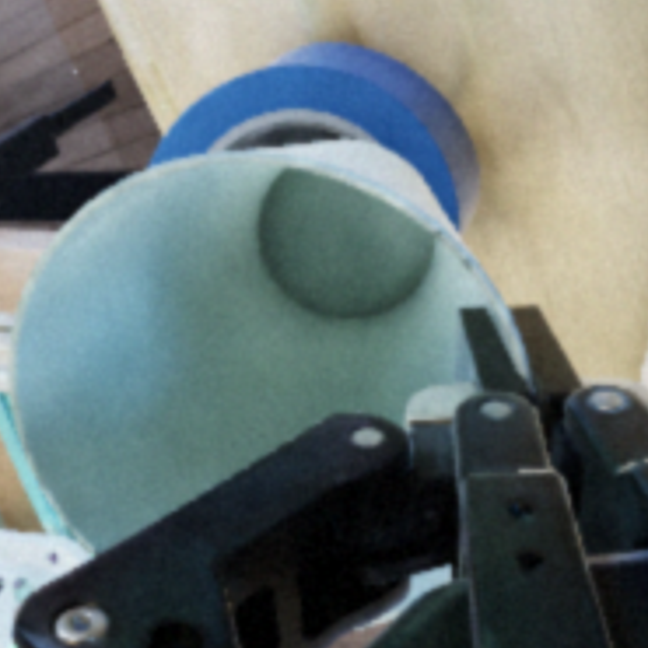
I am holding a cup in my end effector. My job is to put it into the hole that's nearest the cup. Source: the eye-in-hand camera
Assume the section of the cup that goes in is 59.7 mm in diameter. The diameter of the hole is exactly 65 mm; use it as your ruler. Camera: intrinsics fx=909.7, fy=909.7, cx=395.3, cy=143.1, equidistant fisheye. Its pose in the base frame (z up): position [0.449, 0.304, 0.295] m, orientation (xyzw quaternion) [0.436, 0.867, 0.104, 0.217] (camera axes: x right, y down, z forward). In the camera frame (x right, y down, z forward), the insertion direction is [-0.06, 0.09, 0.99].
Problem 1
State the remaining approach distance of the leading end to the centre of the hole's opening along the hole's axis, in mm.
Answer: Hard to tell from nearly end-on: roughly 0 to 11 mm. A side view would settle it.
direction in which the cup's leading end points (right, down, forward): [0.06, -0.15, 0.99]

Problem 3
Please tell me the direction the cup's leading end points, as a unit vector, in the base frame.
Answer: [0.32, -0.05, -0.95]

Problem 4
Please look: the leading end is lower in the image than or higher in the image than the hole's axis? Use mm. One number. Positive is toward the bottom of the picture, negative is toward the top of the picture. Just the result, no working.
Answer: 1
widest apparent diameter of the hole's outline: 212 px
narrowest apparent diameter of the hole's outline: 210 px
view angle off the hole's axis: 3°

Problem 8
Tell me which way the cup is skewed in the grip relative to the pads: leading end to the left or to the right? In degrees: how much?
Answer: 7° right

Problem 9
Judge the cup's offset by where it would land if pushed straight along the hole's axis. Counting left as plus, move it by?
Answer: 15 mm

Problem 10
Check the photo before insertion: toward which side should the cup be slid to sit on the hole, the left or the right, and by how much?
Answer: The left, 15 mm

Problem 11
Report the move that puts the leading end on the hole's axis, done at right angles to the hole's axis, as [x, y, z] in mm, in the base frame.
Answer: [6.7, -13.2, 4.5]
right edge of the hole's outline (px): (403, 226)
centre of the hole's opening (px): (296, 226)

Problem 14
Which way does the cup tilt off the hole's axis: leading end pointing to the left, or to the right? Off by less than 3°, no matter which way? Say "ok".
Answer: right

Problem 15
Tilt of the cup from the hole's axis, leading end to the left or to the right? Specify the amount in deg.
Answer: 7° right
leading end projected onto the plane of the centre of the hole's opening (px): (346, 231)

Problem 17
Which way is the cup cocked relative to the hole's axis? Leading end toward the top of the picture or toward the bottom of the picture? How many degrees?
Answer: 14° up

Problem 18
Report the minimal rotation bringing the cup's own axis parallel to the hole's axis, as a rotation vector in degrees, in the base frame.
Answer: [2, -15, 2]
